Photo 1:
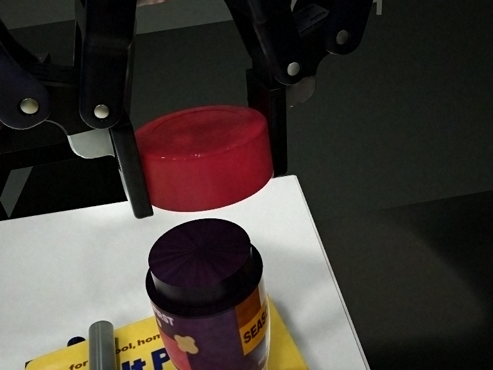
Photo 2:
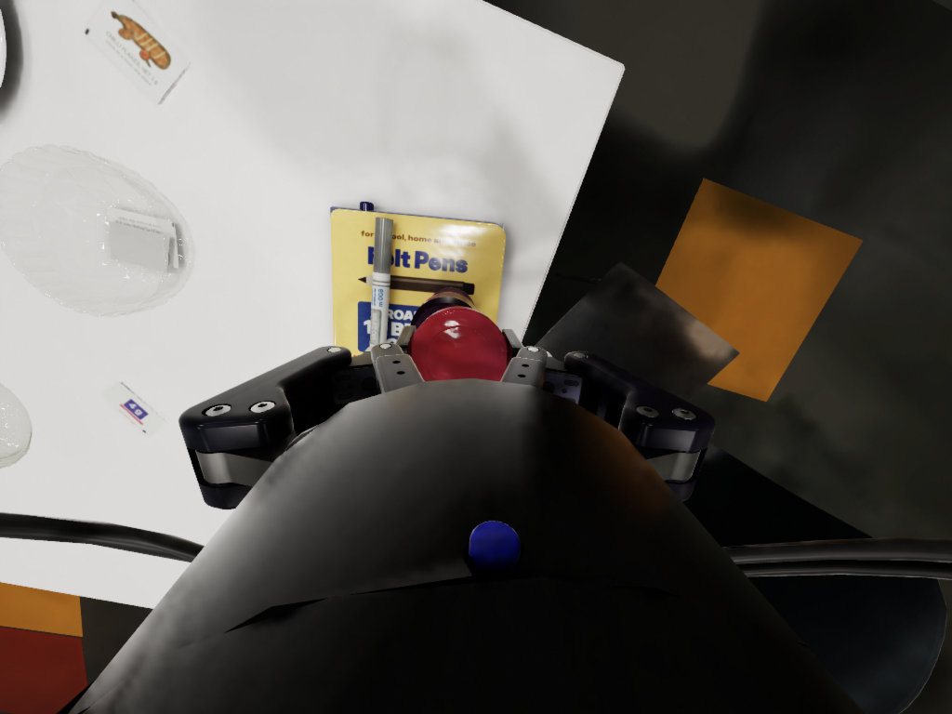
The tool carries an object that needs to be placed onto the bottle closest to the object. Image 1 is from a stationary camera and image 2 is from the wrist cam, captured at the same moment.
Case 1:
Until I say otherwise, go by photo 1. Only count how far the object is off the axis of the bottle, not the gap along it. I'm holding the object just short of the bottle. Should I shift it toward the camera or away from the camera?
I should shift it toward the camera.
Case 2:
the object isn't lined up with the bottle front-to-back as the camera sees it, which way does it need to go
forward, toward the camera
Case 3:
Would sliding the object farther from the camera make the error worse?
Yes
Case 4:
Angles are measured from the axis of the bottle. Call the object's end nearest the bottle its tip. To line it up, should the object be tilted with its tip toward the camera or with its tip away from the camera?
Tilt it 5.1° with its tip away from the camera.
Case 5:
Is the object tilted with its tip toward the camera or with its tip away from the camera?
It's tilted 5.1° with its tip toward the camera.
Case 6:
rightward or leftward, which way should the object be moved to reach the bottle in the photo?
leftward
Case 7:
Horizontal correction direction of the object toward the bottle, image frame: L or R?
L
